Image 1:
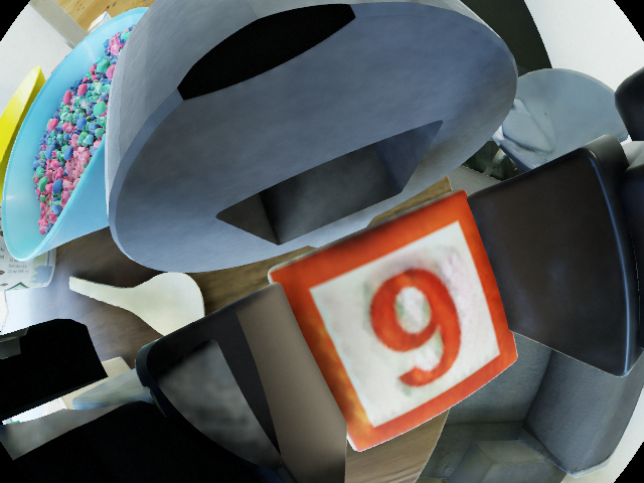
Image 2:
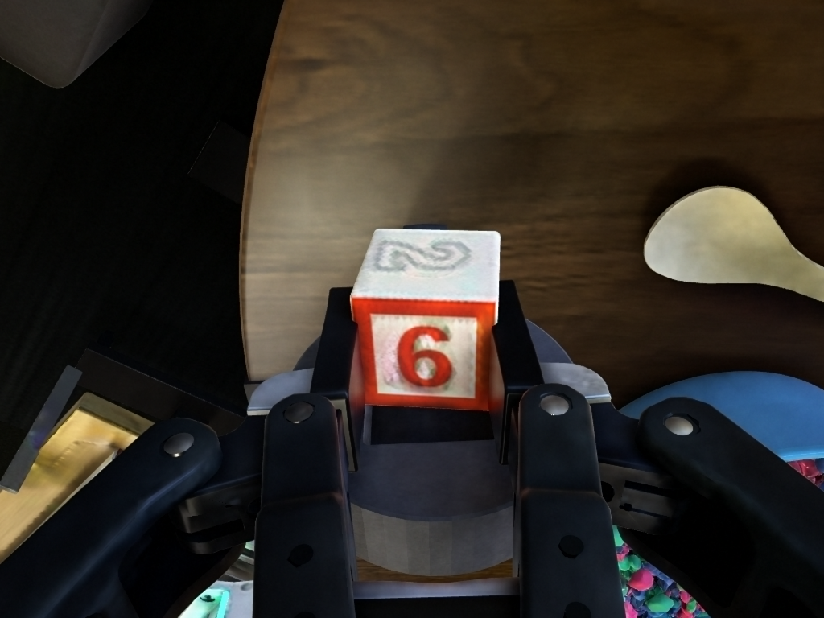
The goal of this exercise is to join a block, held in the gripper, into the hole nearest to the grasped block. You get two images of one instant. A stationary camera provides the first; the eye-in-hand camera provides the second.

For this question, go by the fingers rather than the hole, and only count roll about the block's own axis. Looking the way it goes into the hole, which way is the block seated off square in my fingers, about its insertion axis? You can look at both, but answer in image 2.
Clockwise

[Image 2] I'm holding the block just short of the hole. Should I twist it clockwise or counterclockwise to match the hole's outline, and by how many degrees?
Counterclockwise, 8 degrees.

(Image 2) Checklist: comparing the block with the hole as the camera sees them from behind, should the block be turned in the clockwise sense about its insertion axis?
No

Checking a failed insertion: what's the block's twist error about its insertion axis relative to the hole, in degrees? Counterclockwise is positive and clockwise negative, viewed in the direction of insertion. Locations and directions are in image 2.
-8°

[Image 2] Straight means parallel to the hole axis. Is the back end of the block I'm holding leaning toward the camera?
No.

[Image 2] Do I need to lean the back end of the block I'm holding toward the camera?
Yes.

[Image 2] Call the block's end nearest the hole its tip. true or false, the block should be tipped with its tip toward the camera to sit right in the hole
false
